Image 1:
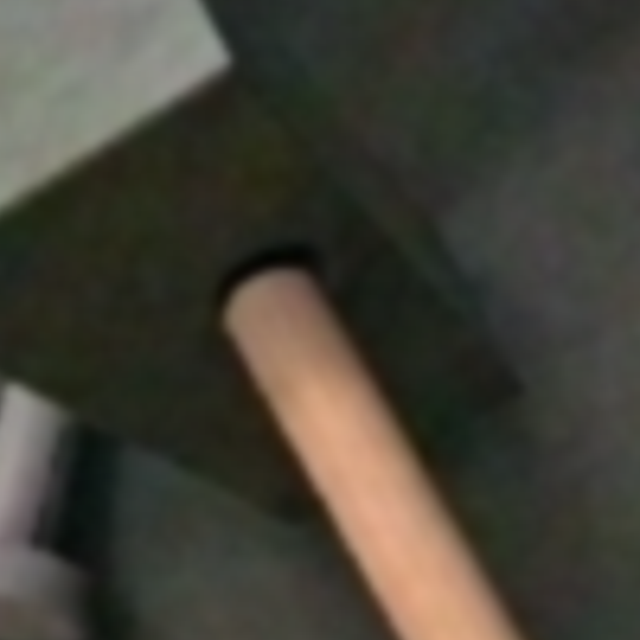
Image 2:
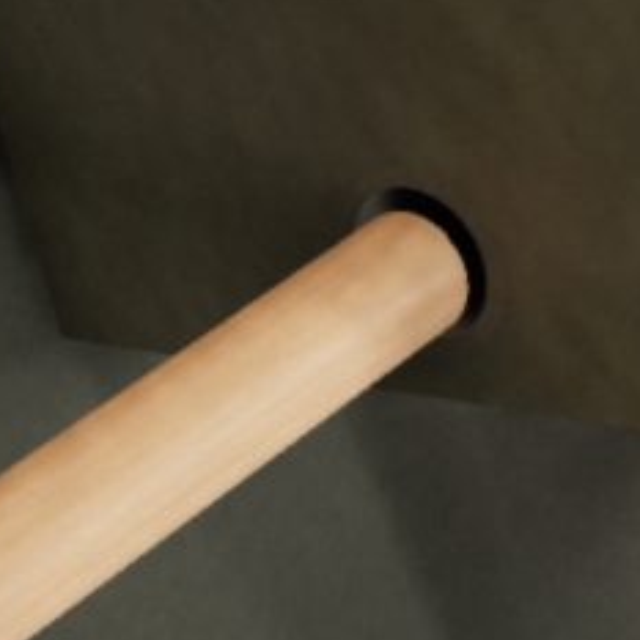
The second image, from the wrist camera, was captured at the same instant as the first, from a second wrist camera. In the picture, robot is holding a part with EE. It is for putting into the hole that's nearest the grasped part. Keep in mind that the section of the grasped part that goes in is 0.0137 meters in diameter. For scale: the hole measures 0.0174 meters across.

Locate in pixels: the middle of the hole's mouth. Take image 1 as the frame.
(277, 288)

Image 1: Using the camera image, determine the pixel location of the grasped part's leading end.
(268, 296)

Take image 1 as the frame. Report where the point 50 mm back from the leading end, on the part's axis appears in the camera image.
(440, 598)

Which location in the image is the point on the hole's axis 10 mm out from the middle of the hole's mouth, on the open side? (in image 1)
(306, 345)

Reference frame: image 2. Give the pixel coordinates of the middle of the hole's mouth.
(418, 263)

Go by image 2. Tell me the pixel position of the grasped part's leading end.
(423, 264)

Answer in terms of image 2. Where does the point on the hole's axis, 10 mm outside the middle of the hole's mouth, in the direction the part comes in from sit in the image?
(360, 305)

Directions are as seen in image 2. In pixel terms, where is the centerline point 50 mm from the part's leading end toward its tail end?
(83, 507)

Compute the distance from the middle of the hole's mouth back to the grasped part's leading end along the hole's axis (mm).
2.0 mm

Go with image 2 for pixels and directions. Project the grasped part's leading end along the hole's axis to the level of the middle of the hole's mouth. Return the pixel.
(434, 256)

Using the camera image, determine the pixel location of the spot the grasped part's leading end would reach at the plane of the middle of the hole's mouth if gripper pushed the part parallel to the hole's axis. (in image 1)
(262, 284)

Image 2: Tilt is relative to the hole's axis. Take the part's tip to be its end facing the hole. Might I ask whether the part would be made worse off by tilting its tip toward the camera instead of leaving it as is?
Yes

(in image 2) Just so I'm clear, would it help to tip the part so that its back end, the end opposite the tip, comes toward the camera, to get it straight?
Yes

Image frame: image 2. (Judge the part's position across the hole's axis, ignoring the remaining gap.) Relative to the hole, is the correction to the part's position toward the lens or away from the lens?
Away from the lens
